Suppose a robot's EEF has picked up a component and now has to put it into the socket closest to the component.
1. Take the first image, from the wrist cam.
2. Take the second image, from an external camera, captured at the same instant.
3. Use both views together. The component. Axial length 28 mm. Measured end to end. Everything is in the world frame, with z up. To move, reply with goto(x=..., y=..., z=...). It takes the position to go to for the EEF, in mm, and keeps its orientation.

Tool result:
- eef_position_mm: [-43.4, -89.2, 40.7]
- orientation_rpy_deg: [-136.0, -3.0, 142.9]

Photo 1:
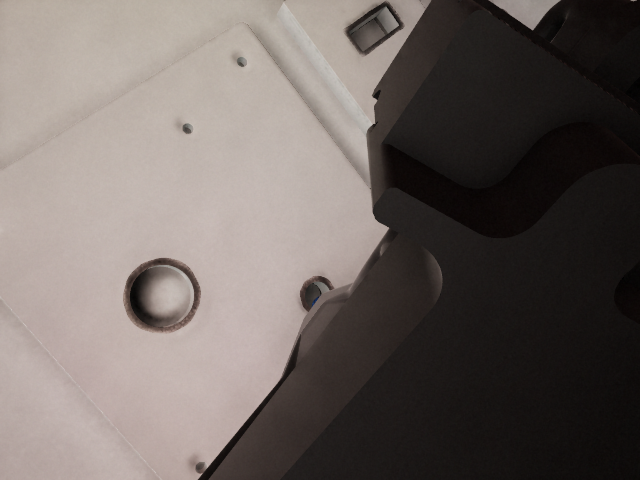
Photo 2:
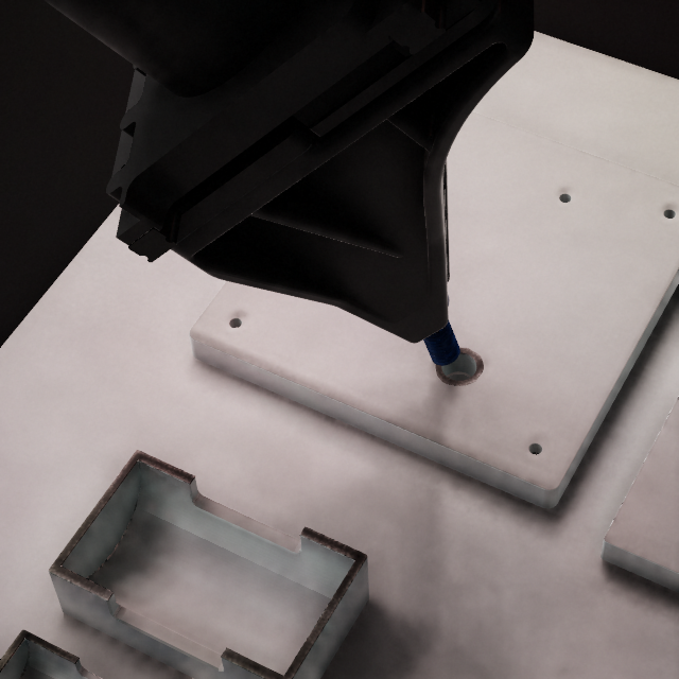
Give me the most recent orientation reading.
[-136.0, -3.0, 142.9]
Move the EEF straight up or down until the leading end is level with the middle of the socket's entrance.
goto(x=-43.4, y=-89.2, z=34.2)
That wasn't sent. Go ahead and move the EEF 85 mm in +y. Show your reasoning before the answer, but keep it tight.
Now at [-43.4, -89.2, 40.7]
Move by [0.0, 85.0, 0.0]
x: -43.4 + 0.0 = -43.4
y: -89.2 + 85.0 = -4.2
z: 40.7 + 0.0 = 40.7
Answer: goto(x=-43.4, y=-4.2, z=40.7)
